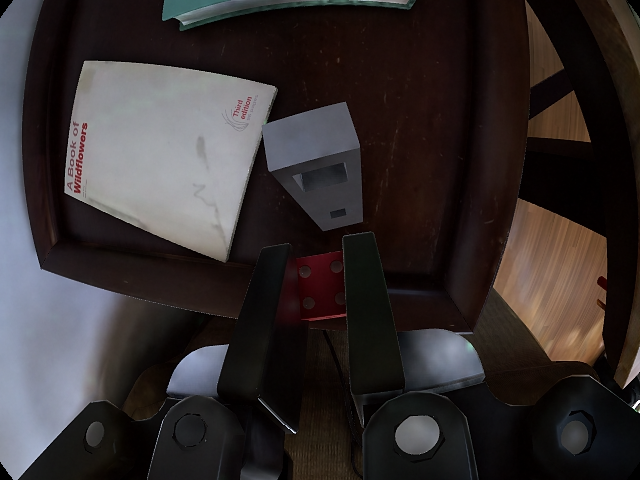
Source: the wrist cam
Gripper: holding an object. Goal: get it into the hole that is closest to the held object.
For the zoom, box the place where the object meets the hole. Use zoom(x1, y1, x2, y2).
zoom(140, 70, 460, 390)
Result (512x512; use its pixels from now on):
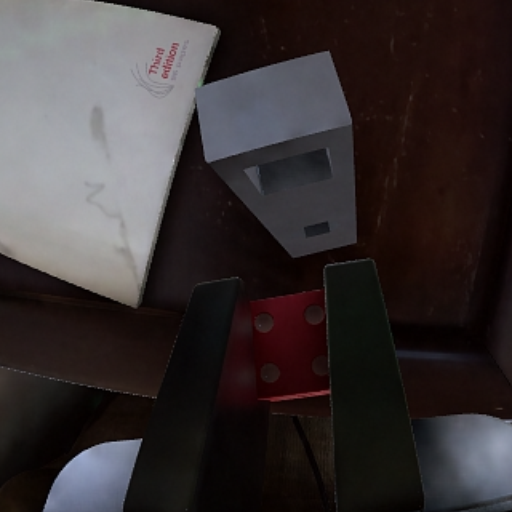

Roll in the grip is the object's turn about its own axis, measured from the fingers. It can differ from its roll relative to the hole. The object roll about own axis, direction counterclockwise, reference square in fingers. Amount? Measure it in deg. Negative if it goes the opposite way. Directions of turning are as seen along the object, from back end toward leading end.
0.1
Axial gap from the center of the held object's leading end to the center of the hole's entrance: 26.1 mm
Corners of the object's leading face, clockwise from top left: [237, 302], [334, 286], [340, 308], [261, 321]
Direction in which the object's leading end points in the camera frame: [-0.12, -0.94, 0.33]
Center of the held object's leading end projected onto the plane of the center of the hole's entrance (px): [262, 162]
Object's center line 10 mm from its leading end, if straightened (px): [306, 365]
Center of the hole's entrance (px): [292, 173]

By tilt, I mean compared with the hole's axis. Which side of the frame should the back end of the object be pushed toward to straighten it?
Right
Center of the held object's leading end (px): [293, 306]

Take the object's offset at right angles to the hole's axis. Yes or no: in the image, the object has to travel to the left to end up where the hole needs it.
No

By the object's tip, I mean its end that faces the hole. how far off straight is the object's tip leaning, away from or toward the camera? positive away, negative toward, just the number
+9.5°
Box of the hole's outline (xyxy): [243, 147, 333, 196]

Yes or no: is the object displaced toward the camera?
Yes
